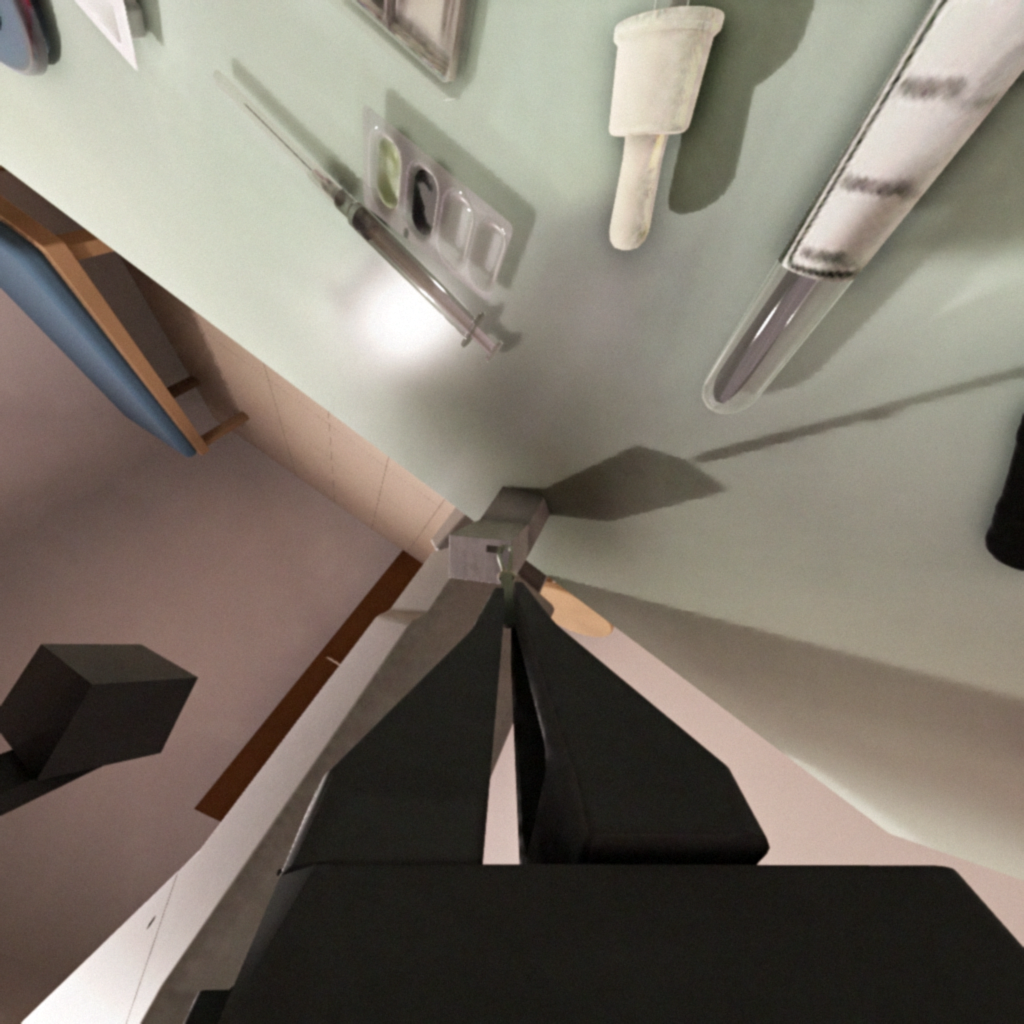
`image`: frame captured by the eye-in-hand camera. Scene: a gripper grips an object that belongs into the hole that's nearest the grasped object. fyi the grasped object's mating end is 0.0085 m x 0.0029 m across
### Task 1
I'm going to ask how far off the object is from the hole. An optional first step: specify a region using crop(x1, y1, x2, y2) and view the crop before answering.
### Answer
crop(440, 500, 540, 600)
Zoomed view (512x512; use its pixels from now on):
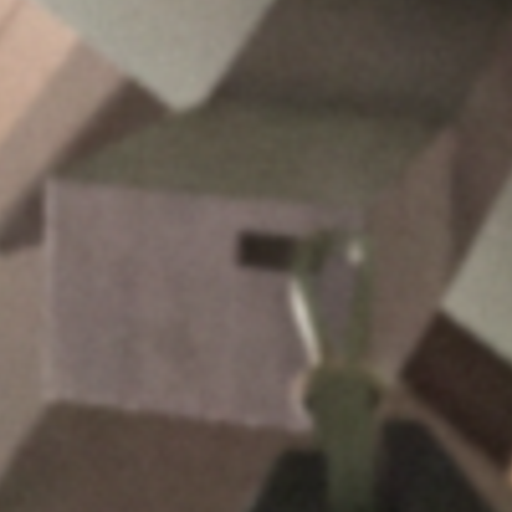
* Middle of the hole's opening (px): (280, 253)
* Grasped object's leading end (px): (332, 240)
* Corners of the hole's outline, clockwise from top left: (238, 230), (324, 239), (322, 276), (236, 266)
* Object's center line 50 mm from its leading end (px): (343, 428)
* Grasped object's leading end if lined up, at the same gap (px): (275, 257)
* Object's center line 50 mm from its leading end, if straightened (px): (174, 398)
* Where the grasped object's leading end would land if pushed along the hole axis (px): (336, 236)

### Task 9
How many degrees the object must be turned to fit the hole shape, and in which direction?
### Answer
6.4° clockwise

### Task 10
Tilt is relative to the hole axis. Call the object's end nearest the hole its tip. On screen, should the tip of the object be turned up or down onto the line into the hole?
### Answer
down

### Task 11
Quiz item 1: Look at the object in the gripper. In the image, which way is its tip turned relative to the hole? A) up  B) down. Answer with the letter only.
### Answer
A

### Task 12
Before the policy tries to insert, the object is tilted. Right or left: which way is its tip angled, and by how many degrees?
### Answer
Left, 14.9 degrees

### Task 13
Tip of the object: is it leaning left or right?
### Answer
Left.

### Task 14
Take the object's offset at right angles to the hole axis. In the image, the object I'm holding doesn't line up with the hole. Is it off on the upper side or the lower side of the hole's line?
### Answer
upper

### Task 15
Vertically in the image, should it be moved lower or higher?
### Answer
Lower

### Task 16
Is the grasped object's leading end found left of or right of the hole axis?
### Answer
Right

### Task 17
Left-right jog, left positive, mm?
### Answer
6.3 mm
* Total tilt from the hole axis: 15.0°
